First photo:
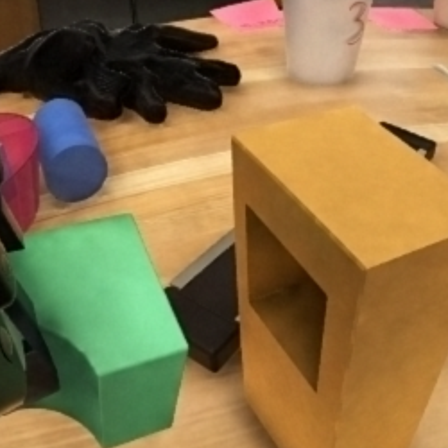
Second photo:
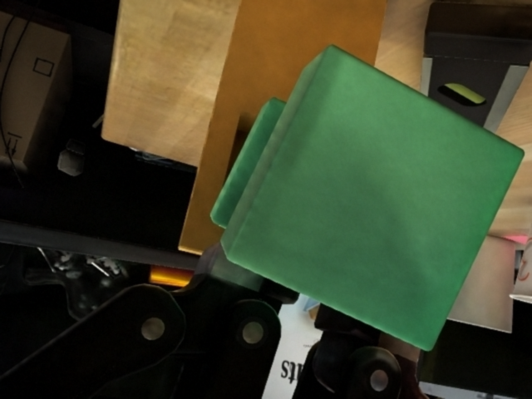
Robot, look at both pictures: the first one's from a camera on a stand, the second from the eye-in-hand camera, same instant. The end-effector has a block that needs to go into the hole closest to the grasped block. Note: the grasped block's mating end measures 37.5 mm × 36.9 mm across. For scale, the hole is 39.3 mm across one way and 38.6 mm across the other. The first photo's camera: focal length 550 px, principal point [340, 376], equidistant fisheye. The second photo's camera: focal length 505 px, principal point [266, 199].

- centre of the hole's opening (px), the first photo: [281, 299]
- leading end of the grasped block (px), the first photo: [151, 324]
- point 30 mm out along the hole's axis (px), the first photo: [177, 344]
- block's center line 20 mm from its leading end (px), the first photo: [68, 347]
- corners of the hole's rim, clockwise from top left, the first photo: [245, 202], [327, 295], [316, 394], [248, 302]
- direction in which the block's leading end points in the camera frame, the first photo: [0.81, -0.28, 0.52]
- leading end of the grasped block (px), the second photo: [291, 187]
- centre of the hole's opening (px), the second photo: [280, 172]
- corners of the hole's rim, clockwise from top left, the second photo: [241, 110], [339, 137], [319, 234], [217, 209]
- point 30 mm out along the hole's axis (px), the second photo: [298, 155]
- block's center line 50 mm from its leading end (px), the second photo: [340, 195]
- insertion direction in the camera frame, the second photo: [-0.16, 0.12, 0.98]
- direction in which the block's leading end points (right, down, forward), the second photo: [-0.15, -0.06, 0.99]
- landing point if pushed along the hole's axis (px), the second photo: [271, 201]
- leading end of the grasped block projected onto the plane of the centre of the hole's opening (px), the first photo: [283, 270]
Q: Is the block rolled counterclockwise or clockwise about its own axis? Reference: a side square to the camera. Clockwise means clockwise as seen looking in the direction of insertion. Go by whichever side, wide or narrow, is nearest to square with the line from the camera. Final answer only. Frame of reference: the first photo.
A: counterclockwise
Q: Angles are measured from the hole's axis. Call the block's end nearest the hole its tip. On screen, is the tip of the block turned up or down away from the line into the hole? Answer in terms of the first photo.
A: down
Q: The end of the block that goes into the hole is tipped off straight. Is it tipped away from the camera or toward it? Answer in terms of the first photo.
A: away
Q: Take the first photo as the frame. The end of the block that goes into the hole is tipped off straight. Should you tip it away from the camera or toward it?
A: toward
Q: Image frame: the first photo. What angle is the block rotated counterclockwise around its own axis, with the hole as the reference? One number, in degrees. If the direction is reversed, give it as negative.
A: -12
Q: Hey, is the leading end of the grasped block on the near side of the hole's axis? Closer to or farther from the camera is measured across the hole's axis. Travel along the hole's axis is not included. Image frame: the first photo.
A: yes
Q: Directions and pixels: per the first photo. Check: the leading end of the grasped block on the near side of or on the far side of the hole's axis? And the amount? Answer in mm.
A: near side, 9 mm
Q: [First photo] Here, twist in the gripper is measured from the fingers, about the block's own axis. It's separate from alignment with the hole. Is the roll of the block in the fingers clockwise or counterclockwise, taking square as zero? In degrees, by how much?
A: clockwise, 2 degrees
